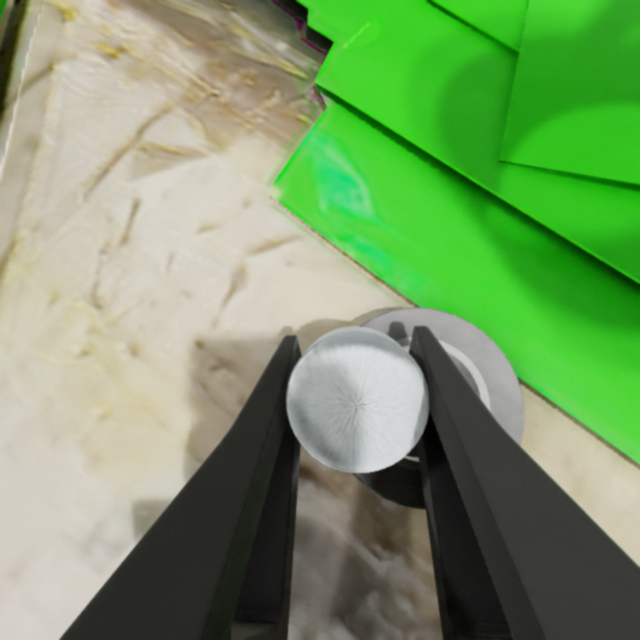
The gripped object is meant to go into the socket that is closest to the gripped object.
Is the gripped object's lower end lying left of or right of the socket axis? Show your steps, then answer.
Leading end at [354, 386], socket at [421, 400]
Gap along the axis ≈ 10.3 mm
Pushed straight in, it lands at [354, 388]
Its miss has a component of 67.0 px left
Scale that way ≈ 3.51 px/mm
Offset = 67.0 / 3.51 = 19.1 mm
=> left
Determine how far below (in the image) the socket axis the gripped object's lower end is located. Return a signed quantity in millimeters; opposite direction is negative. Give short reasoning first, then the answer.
Leading end at [354, 386], socket at [421, 400]
Gap along the axis ≈ 10.3 mm
Pushed straight in, it lands at [354, 388]
Its miss has a component of 12.1 px up in the image
Scale that way ≈ 3.56 px/mm
Offset = 12.1 / 3.56 = 3.4 mm
=> -3.4
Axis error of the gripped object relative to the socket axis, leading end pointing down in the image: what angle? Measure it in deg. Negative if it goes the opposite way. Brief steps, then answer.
Leading end at [354, 386]
10 mm back along its center line: [355, 395]
If it were straight, that would be at [355, 382]
The difference has a component of 12.5 px down in the image
At about 4.37 px/mm, that's 12.5 / 4.37 = 2.9 mm
Its tail end leans asin(2.9 / 10) = 17° that way, so its leading end points up in the image
=> -17
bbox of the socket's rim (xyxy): [364, 344, 481, 462]
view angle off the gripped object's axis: 12 degrees
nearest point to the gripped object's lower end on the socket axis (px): [430, 399]
